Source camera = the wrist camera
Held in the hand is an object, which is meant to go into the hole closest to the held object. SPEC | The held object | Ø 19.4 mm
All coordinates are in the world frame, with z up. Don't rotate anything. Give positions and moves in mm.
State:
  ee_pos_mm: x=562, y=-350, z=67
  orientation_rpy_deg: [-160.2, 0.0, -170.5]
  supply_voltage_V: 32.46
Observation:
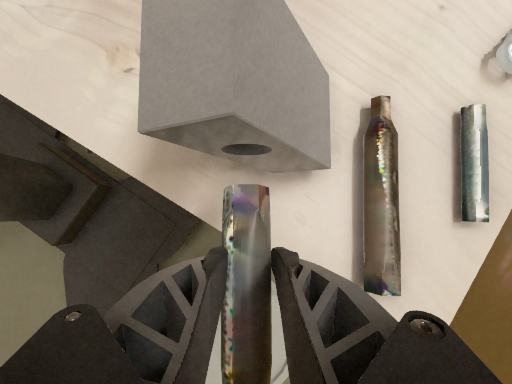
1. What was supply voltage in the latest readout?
32.46 V
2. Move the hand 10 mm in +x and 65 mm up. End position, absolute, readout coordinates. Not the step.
x=572, y=-350, z=132
